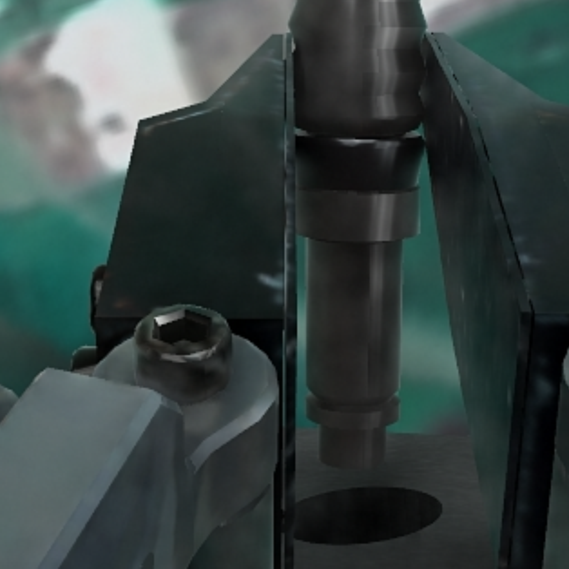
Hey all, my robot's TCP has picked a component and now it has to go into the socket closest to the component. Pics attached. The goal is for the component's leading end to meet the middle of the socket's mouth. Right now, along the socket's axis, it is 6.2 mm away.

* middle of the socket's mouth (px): [358, 514]
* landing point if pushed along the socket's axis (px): [358, 519]
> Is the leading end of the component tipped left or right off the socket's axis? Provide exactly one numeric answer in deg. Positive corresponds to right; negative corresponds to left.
-7
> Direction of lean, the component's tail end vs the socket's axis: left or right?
right
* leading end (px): [351, 457]
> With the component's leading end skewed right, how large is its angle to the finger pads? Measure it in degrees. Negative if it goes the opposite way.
0
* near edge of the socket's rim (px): [362, 543]
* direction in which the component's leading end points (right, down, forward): [-0.01, 1.00, 0.03]
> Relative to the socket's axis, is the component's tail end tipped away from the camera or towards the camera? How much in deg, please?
towards, 2 degrees
